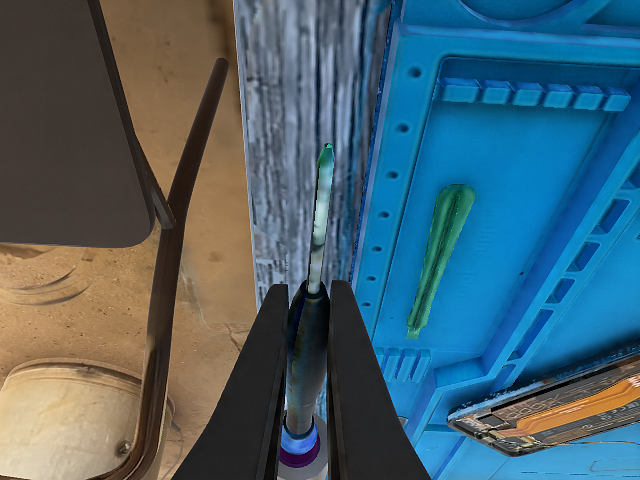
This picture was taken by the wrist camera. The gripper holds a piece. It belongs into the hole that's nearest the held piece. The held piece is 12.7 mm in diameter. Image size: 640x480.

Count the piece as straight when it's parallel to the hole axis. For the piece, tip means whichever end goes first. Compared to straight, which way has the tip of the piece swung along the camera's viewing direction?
Away from the camera
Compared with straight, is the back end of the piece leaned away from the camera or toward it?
Toward the camera
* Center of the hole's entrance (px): (296, 442)
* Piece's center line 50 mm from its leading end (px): (304, 368)
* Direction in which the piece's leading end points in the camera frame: [-0.07, 0.64, 0.77]
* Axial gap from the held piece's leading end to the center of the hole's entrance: 7.6 mm
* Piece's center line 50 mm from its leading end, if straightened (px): (306, 354)
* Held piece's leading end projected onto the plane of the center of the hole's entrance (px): (296, 443)
